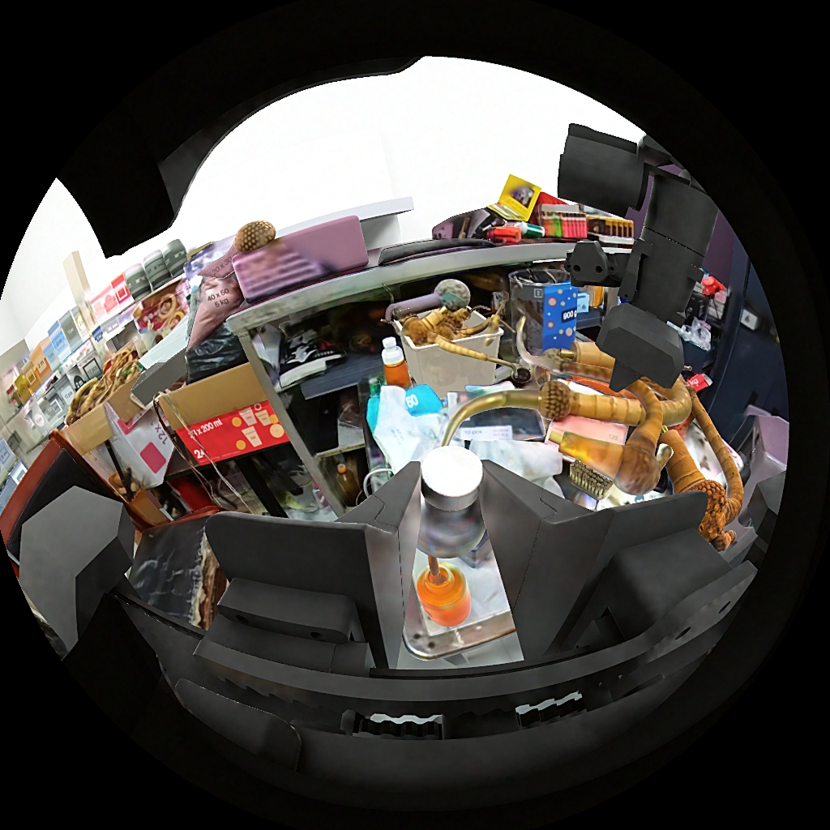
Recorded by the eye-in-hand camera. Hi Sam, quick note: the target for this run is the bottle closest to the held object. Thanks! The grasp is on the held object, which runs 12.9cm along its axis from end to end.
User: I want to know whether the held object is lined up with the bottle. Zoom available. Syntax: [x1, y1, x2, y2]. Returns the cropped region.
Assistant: [370, 510, 470, 610]
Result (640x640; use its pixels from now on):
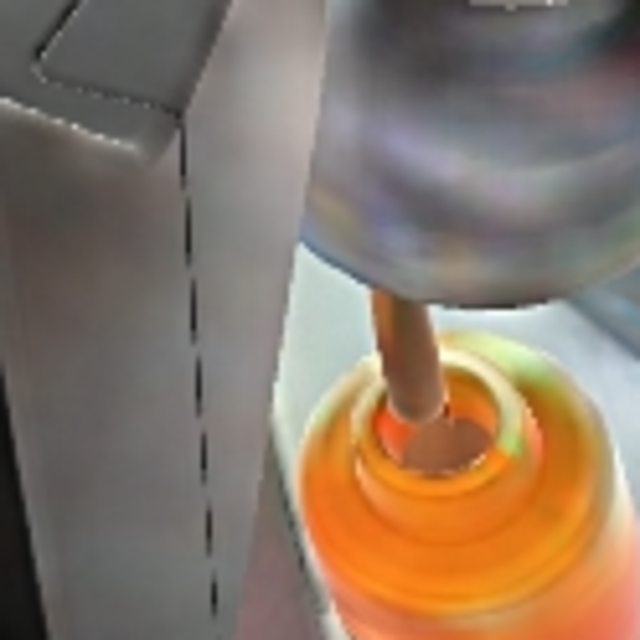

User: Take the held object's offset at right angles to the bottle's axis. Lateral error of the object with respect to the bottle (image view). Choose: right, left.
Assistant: Left

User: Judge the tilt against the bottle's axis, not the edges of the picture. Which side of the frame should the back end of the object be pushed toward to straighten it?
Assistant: Left

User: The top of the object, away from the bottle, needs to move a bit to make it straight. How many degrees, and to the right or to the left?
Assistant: 7° to the left

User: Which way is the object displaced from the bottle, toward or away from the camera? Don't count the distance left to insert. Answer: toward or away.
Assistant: toward

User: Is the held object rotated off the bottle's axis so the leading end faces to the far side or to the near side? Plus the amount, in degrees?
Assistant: 8° to the far side

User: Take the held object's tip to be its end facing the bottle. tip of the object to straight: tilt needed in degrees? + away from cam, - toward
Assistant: -8°

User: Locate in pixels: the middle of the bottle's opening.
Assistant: [437, 418]

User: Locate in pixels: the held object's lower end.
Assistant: [416, 399]

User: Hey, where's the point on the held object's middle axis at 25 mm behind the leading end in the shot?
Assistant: [426, 331]

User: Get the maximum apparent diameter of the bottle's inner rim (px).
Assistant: 122

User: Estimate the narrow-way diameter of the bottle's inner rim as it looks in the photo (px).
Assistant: 108

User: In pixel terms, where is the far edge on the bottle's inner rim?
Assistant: [419, 367]

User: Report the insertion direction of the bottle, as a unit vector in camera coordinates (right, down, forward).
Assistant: [0.18, 0.78, 0.60]

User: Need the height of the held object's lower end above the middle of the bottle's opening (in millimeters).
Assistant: 14.5

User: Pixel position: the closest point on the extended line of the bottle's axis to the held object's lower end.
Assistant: [422, 375]

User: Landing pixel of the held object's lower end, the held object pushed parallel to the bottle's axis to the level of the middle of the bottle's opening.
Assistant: [431, 441]
